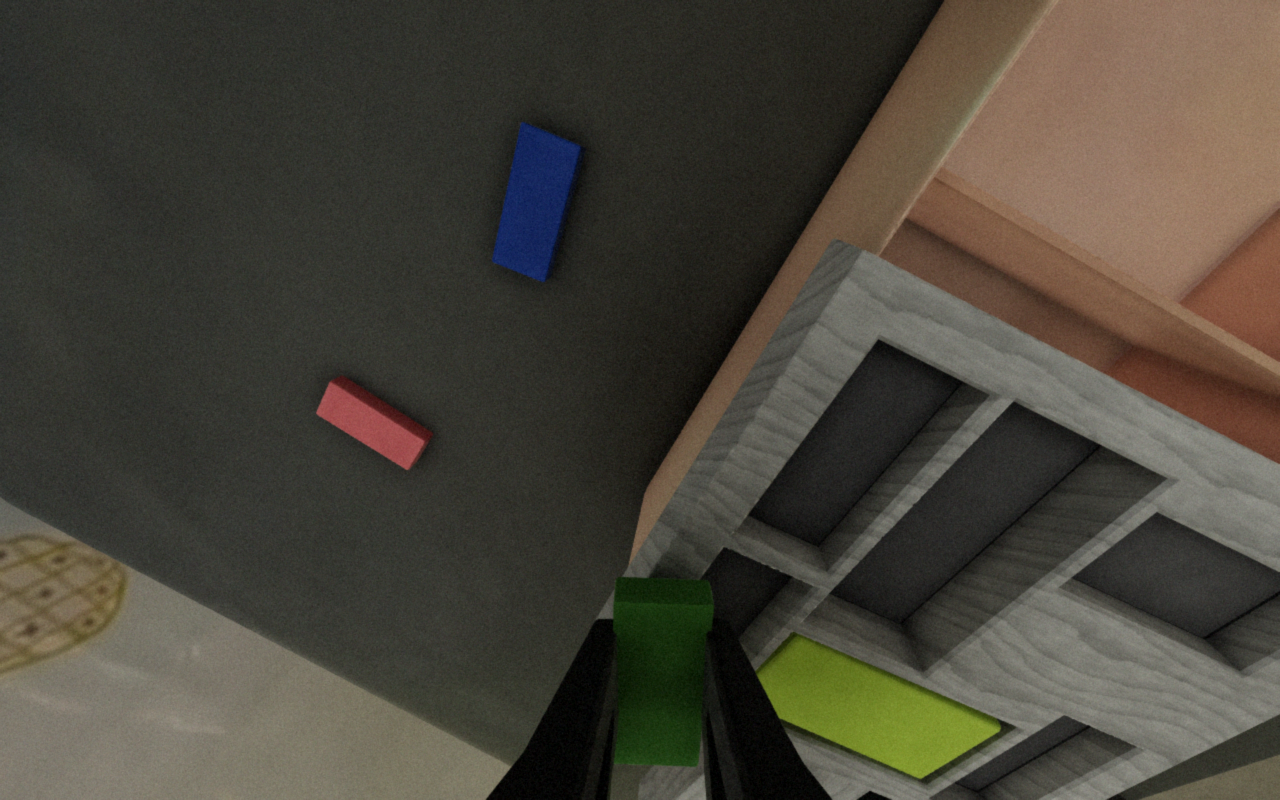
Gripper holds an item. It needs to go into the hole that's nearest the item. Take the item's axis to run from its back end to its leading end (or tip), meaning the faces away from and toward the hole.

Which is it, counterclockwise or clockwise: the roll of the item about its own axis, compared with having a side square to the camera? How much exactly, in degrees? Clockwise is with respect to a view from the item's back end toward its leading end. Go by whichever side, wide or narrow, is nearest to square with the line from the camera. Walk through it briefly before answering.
Across its leading end, its midline runs from (614, 657) to (701, 661)
Square to the camera, that would run from (614, 660) to (702, 658)
So it's rolled about 4° clockwise
Final answer: 4° clockwise

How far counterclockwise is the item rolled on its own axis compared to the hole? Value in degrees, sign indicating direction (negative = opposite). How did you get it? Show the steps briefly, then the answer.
Across its leading end, its midline runs from (614, 657) to (701, 661)
Matched to the hole, that would run from (618, 644) to (697, 674)
So it's rolled about 23° counterclockwise
Final answer: 23

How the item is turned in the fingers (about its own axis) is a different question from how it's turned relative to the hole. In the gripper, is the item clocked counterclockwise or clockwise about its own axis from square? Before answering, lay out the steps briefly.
Across its leading end, its midline runs from (614, 657) to (701, 661)
Square in the fingers, that would run from (614, 658) to (702, 660)
So it's rolled about 2° clockwise
Final answer: clockwise

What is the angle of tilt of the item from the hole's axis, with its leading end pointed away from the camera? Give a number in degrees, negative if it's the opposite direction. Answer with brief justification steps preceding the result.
Leading end at (658, 659)
10 mm back along its center line: (659, 702)
If it were straight, that would be at (654, 707)
The difference has a component of 4.3 px closer to the camera
At about 3.14 px/mm, that's 4.3 / 3.14 = 1.4 mm
Its back end leans asin(1.4 / 10) = 8° that way, so its leading end points farther from the camera
Final answer: 8

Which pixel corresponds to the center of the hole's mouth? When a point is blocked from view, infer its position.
(716, 633)

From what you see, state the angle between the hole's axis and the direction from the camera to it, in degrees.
52

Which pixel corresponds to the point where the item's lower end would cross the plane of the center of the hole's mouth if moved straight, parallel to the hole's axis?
(660, 628)
